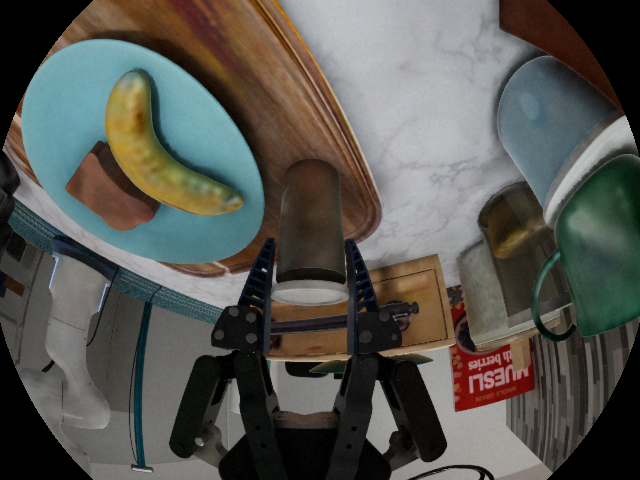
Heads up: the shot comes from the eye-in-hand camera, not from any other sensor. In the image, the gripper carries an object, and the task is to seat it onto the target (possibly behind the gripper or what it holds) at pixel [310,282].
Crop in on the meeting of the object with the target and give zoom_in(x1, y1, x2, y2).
zoom_in(250, 210, 380, 340)
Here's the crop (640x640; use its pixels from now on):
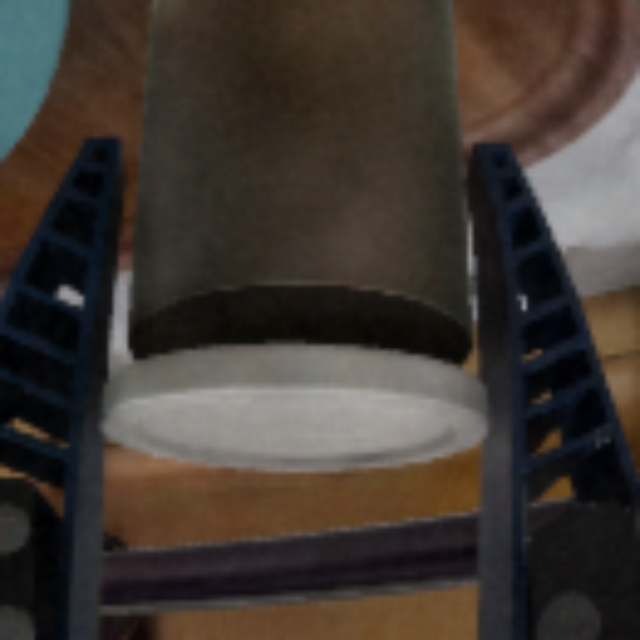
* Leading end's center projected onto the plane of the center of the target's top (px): [295, 356]
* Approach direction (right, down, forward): [-0.01, -0.86, 0.51]
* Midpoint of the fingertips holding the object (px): [296, 149]
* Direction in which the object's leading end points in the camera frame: [0.00, -0.90, 0.44]
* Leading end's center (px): [294, 395]
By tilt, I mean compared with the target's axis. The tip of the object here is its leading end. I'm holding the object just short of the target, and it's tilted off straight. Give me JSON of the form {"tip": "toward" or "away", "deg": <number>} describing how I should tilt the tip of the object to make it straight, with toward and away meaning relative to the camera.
{"tip": "away", "deg": 4.7}
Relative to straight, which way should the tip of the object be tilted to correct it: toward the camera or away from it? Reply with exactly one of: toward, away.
away
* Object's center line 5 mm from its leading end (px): [294, 439]
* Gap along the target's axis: 5 mm
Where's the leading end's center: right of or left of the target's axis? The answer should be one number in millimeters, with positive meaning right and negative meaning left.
-1
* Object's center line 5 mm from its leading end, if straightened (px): [294, 438]
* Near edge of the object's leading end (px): [294, 340]
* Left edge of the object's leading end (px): [104, 389]
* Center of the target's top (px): [299, 355]
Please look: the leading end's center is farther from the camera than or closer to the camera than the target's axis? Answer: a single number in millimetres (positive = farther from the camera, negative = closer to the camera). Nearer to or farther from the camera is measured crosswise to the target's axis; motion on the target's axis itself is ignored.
0
